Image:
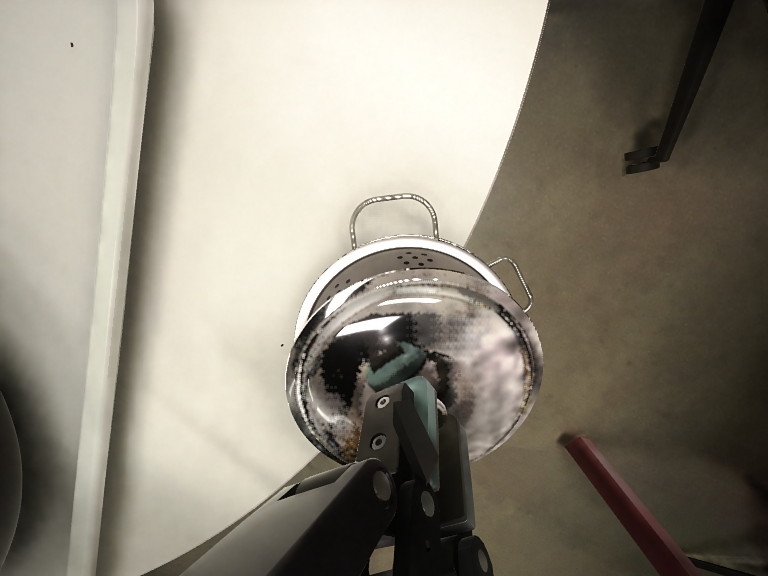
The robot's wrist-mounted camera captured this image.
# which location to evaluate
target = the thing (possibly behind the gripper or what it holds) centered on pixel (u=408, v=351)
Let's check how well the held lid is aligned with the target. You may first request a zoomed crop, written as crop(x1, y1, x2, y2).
crop(180, 126, 630, 576)
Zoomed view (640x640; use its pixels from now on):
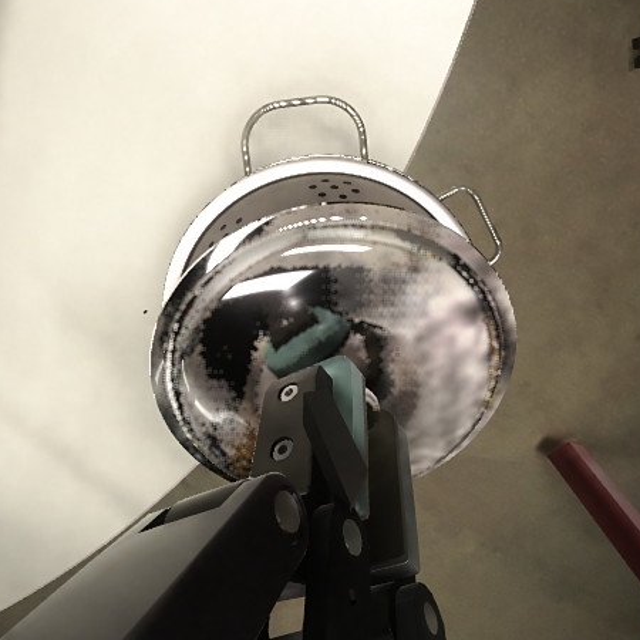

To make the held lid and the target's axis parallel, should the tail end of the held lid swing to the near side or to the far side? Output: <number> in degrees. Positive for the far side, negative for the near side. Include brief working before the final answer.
Leading end at [335, 369]
10 mm back along its center line: [340, 395]
If it were straight, that would be at [337, 387]
The difference has a component of 8.4 px to the far side
At about 3.67 px/mm, that's 8.4 / 3.67 = 2.3 mm
Its tail end leans asin(2.3 / 10) = 13° that way, so its leading end points to the near side
Answer: -13

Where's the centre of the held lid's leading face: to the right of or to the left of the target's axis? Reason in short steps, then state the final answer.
Leading end at [335, 369], target at [324, 320]
Gap along the axis ≈ 23.6 mm
Pushed straight on, it lands at [330, 334]
Its miss has a component of 5.0 px right
Scale that way ≈ 3.25 px/mm
Offset = 5.0 / 3.25 = 1.5 mm
Answer: Right

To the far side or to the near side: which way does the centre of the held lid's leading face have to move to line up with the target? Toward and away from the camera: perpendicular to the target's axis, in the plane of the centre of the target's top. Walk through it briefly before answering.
Leading end at [335, 369], target at [324, 320]
Gap along the axis ≈ 23.6 mm
Pushed straight on, it lands at [330, 334]
Its miss has a component of 14.2 px to the far side
Scale that way ≈ 3.06 px/mm
Offset = 14.2 / 3.06 = 4.6 mm
Answer: Near side

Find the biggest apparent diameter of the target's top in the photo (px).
329

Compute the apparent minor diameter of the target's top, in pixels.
307

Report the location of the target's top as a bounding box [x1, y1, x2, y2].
[161, 157, 489, 465]

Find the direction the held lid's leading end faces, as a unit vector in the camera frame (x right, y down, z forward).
[-0.06, -0.42, 0.91]

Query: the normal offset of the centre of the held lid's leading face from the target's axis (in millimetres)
4.9
